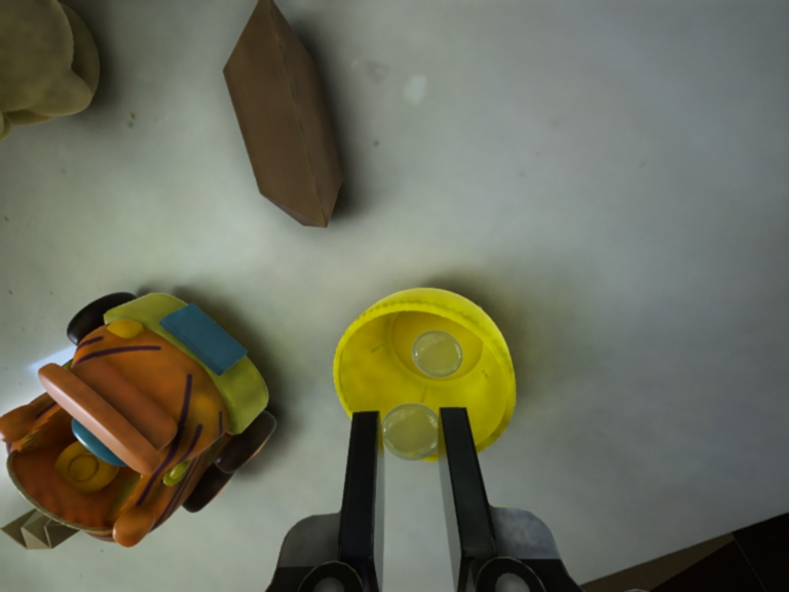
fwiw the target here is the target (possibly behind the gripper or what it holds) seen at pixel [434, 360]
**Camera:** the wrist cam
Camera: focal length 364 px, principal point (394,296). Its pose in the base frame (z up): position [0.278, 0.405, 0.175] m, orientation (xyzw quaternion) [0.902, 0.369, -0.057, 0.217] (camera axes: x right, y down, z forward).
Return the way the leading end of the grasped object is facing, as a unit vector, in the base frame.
[-0.23, -0.12, -0.97]

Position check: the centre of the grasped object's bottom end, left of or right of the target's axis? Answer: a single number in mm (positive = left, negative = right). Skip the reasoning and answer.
1

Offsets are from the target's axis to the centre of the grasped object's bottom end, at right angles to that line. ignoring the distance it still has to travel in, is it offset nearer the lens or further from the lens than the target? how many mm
further from the lens, 4 mm

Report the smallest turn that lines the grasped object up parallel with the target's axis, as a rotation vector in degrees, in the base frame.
[7, -14, 0]

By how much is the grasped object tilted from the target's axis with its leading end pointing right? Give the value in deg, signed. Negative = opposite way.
-15

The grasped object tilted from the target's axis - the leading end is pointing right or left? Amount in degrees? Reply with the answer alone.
15 degrees left

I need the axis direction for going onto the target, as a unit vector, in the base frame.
[0.00, 0.00, -1.00]
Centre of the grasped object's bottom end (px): (411,425)
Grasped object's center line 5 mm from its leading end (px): (412,438)
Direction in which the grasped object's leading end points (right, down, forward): [0.01, -0.43, 0.90]
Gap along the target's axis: 33 mm
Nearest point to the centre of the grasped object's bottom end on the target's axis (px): (416,417)
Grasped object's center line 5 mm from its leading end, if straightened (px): (408,437)
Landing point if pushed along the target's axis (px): (430,368)
